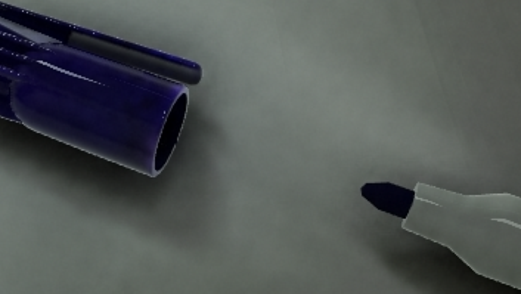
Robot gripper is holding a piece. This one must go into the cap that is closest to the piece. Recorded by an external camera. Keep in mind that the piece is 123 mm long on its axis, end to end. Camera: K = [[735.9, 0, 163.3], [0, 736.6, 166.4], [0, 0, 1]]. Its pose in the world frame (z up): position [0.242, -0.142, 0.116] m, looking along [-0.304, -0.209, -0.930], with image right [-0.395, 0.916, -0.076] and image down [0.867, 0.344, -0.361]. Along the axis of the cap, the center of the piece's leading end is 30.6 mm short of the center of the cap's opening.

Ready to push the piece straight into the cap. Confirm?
Yes. It's lined up and straight, so guide it straight in.
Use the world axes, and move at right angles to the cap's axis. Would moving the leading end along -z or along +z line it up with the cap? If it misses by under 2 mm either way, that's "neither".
neither
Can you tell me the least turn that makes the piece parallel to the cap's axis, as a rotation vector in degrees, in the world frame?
[-1, 0, 0]
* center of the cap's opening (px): [170, 132]
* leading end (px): [360, 188]
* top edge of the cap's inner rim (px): [184, 92]
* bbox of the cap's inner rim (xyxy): [154, 93, 186, 170]
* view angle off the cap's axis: 78°
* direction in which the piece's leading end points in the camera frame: [-0.92, -0.33, 0.22]
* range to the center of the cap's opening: 11.8 cm
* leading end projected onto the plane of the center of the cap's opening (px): [174, 120]
